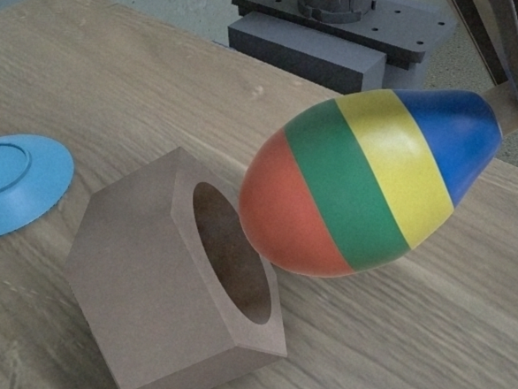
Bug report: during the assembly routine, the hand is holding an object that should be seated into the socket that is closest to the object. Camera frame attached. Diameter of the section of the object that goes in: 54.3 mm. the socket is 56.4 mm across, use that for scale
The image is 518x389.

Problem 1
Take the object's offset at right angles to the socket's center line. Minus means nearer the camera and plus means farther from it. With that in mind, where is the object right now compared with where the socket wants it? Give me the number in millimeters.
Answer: -8.1 mm
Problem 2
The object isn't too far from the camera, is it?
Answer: No, it isn't.
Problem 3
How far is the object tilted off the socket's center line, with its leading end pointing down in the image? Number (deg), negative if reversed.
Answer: 0
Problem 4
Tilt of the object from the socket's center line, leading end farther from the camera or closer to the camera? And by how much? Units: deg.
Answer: 1° closer
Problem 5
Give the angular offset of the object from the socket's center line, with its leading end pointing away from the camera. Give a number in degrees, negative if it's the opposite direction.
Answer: -1
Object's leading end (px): (246, 233)
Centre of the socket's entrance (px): (234, 250)
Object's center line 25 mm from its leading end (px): (310, 202)
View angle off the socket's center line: 72°
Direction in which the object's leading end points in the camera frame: [-0.87, 0.45, 0.22]
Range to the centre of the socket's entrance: 19.0 cm
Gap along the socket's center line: 9.3 mm
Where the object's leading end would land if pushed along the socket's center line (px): (223, 244)
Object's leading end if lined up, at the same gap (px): (256, 239)
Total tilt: 1°
